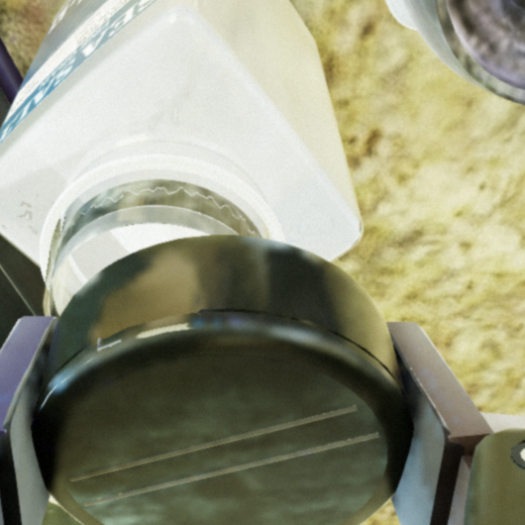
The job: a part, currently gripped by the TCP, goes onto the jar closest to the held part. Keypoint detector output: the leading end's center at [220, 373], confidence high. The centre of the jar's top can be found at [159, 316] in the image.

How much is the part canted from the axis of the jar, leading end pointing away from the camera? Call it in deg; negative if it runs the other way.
0
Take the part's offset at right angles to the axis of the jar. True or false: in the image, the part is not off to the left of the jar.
True
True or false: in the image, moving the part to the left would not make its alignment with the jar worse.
True
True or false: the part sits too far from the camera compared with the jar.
False
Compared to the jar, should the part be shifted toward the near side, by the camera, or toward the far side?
Toward the far side, 15.1 mm.
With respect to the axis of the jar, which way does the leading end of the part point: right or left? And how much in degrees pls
0°
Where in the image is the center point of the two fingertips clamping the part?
[218, 362]
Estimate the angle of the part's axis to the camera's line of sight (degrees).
46°
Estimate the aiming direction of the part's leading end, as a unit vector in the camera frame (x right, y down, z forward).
[0.01, -0.71, 0.70]
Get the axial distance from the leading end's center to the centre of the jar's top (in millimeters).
30.4 mm
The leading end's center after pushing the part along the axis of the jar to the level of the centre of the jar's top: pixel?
[220, 261]
